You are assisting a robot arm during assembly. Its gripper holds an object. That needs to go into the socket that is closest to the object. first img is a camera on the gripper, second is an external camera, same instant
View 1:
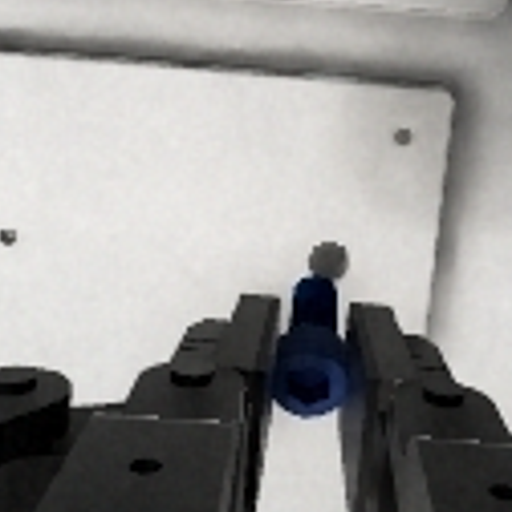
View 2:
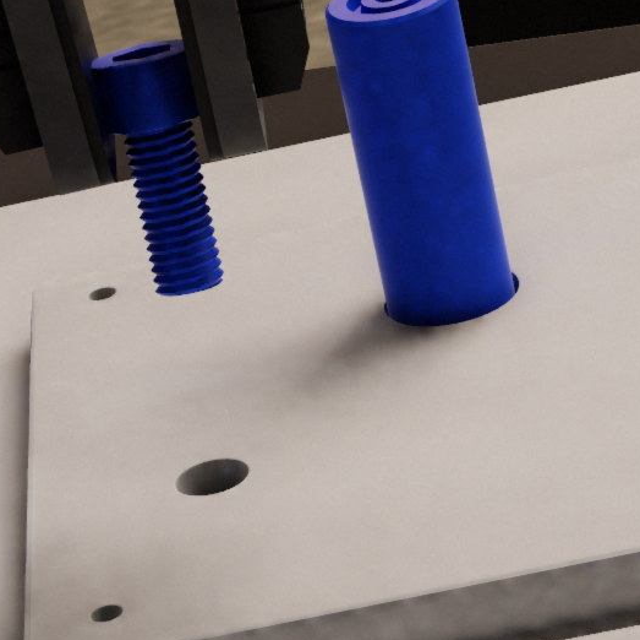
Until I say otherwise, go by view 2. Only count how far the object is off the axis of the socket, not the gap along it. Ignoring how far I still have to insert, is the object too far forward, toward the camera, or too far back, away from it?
It's too far forward.
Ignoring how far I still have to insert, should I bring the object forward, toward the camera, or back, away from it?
I should bring it back.
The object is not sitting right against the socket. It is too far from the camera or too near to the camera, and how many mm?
Too near to the camera, by 2.7 mm.
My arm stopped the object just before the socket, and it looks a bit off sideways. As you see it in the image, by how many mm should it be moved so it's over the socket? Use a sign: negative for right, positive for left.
+2.7 mm
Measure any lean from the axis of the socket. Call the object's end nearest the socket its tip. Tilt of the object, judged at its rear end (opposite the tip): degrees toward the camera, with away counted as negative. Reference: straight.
-11°
